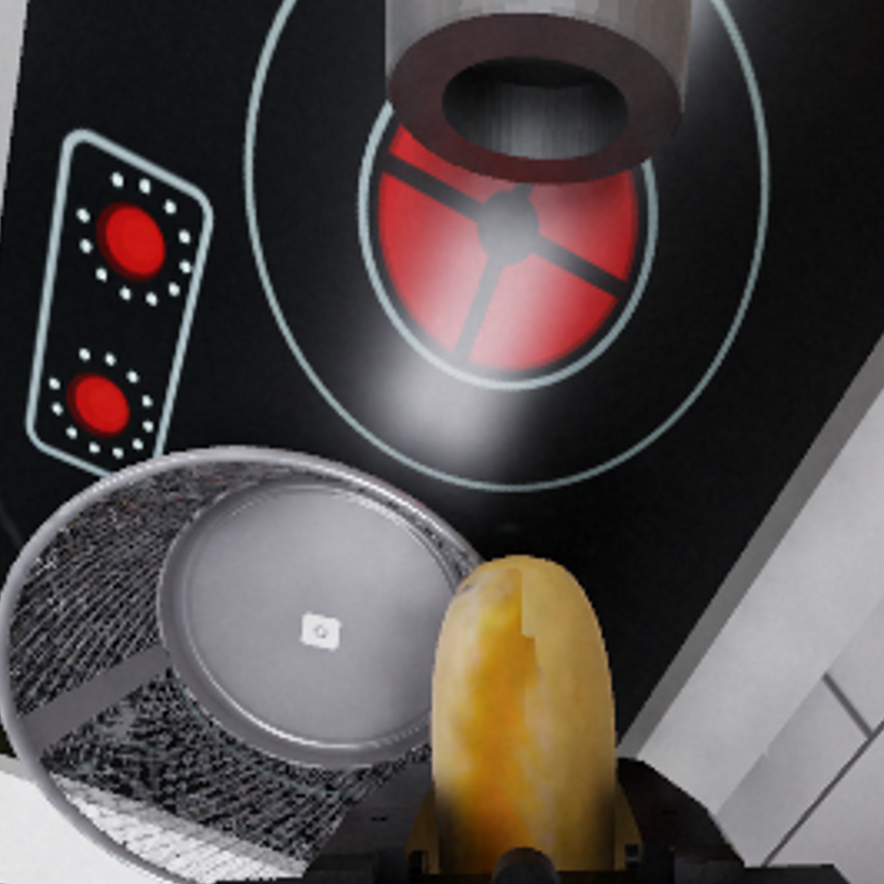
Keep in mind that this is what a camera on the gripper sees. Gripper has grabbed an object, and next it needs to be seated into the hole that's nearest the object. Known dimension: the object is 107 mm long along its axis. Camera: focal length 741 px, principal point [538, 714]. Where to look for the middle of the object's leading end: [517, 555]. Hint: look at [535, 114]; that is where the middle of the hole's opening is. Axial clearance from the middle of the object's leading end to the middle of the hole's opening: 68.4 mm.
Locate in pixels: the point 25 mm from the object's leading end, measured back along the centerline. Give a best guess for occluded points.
[522, 686]
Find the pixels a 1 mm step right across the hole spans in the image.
6.3
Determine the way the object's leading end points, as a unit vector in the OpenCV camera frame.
[-0.03, -0.98, -0.21]
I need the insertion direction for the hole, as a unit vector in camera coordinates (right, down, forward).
[0.05, -0.98, -0.21]
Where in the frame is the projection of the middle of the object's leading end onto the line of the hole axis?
[516, 555]
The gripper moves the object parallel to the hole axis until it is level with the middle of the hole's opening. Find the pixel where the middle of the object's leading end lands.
[535, 141]
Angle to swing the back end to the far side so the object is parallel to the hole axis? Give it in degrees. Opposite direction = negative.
0
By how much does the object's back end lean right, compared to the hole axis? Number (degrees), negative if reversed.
4
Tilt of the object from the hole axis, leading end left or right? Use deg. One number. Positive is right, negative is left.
-4
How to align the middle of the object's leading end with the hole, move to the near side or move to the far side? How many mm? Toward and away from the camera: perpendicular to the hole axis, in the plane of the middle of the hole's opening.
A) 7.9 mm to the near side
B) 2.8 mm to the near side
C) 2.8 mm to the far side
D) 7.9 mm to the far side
A
